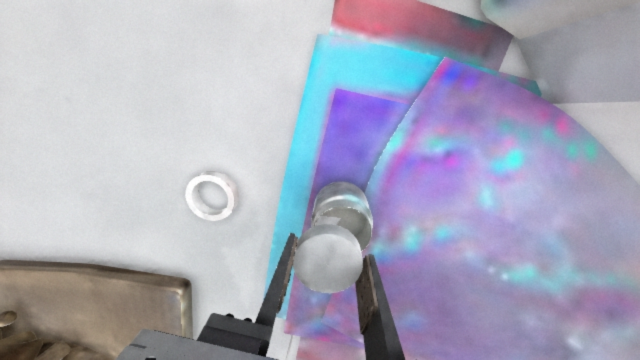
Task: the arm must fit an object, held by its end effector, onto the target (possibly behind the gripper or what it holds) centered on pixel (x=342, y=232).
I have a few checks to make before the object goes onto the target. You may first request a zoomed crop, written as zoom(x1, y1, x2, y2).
zoom(260, 160, 410, 310)
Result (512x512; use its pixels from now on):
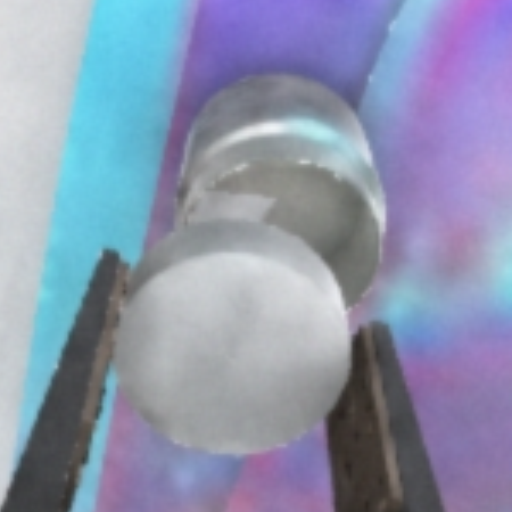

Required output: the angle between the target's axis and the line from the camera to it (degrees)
29.6

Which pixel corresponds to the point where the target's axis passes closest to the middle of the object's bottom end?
(281, 263)

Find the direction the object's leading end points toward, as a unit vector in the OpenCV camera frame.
[0.03, -0.32, 0.95]

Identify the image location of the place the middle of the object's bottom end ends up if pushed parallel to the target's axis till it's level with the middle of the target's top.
(231, 300)

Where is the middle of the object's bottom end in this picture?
(231, 316)

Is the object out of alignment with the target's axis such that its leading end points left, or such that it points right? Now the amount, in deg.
1.2° left

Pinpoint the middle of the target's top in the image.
(280, 248)

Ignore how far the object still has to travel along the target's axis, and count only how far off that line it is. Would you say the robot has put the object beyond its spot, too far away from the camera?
Yes

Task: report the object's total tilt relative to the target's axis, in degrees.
1.4
